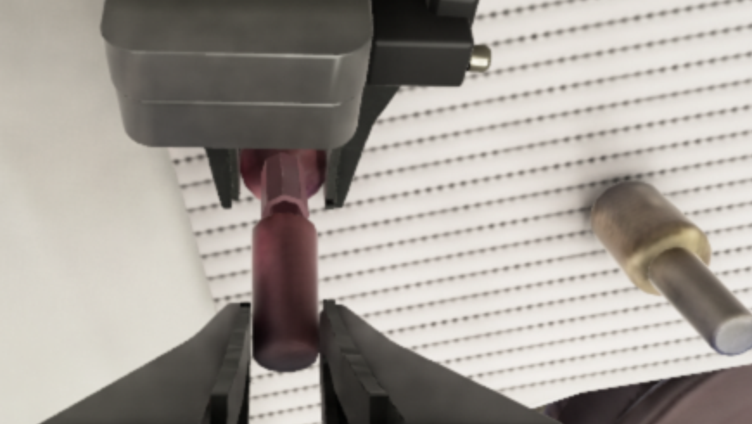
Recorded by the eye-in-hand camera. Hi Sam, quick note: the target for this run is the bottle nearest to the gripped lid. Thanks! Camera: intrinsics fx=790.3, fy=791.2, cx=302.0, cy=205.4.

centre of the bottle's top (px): [285, 216]
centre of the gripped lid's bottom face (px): [284, 232]
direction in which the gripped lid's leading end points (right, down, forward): [-0.02, -0.78, 0.63]
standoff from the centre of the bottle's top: 14.4 mm
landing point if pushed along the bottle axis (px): [283, 206]
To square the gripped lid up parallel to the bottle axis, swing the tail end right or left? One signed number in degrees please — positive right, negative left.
1
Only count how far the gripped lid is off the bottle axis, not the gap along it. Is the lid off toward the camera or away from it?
toward
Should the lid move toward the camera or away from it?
away
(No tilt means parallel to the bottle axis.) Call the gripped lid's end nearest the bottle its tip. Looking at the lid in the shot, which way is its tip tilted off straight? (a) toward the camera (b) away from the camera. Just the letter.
a
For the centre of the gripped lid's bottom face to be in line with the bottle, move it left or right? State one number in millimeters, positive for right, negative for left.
0.3
